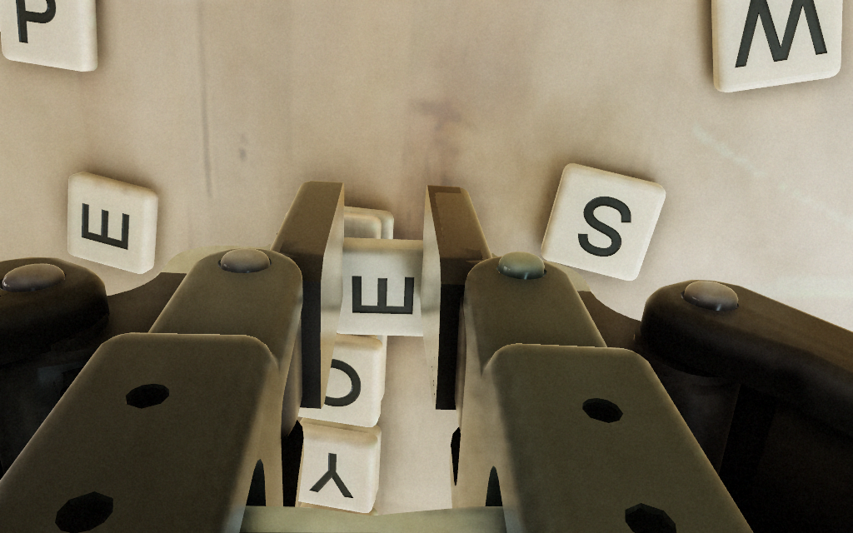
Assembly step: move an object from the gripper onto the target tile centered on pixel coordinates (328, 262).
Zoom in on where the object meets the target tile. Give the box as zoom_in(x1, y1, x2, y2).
zoom_in(240, 30, 620, 410)
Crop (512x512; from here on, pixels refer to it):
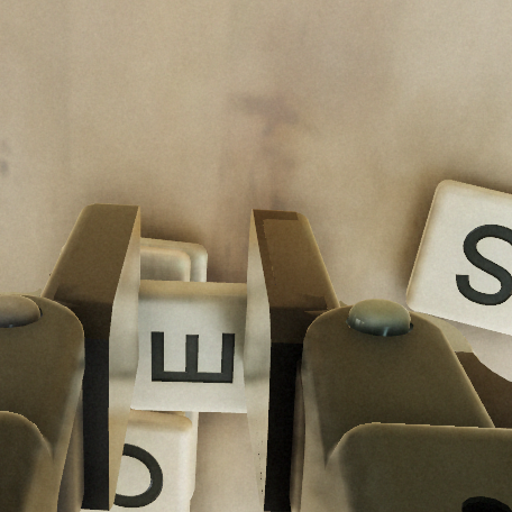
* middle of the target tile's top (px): x=119, y=313
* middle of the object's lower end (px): x=195, y=340
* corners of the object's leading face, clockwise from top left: x=124, y=278, x=267, y=283, x=259, y=398, x=127, y=394
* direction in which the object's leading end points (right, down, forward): [-0.02, -0.51, 0.86]
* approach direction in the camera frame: [0.17, -0.31, 0.93]
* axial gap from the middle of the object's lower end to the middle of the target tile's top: 5.8 mm
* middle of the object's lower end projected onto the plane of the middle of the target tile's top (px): x=204, y=327
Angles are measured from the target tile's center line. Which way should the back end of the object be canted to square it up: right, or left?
It should be canted left.
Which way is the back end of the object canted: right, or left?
It's canted right.
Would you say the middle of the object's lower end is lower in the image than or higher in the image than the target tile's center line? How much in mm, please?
lower, 1.4 mm
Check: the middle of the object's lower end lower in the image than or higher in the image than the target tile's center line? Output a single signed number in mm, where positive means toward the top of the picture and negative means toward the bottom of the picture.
-1.4
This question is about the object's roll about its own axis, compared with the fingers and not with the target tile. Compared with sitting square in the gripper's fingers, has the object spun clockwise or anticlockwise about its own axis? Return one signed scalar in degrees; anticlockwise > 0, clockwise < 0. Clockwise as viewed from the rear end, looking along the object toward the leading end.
0.9
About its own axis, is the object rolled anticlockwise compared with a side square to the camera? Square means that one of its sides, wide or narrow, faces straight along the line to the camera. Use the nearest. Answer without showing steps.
yes
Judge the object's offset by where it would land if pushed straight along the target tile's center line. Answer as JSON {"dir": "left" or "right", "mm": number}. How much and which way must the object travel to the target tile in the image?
{"dir": "left", "mm": 12.8}
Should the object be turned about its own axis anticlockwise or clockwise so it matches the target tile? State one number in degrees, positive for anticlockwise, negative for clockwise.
0.1
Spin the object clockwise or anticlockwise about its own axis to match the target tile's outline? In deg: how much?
anticlockwise, 0.1°
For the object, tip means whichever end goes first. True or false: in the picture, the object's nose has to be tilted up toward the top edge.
False
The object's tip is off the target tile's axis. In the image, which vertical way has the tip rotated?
Up
